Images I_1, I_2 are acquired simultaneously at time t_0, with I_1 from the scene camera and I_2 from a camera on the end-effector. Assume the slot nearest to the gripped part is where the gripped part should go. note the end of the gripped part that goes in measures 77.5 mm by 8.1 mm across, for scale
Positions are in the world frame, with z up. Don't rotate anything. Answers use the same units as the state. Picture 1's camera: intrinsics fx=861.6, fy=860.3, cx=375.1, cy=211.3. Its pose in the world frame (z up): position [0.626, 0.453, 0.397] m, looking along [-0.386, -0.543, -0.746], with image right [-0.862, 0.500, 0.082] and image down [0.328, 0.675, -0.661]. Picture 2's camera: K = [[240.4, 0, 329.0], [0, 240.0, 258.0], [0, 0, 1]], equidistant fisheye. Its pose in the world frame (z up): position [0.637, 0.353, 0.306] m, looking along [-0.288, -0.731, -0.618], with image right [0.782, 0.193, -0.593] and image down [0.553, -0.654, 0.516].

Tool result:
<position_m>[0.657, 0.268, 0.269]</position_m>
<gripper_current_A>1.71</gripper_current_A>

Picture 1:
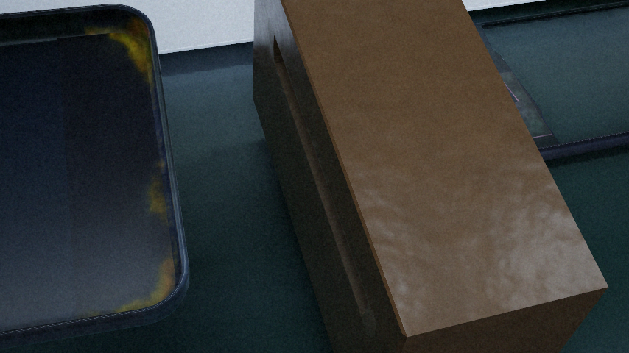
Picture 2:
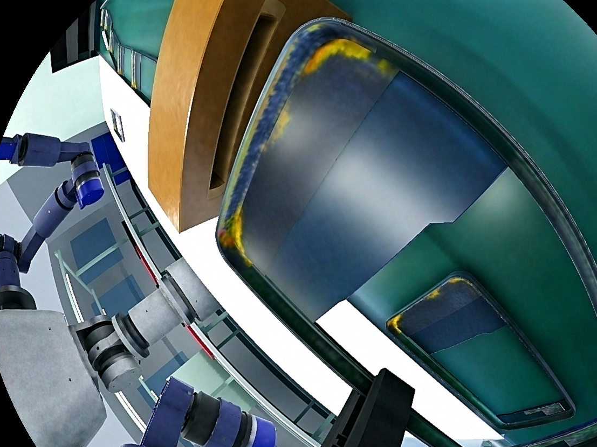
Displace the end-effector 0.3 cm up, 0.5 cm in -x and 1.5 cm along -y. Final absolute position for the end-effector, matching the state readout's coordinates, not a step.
[0.652, 0.253, 0.272]
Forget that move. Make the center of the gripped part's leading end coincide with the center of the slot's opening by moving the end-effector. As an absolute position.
[0.625, 0.271, 0.251]
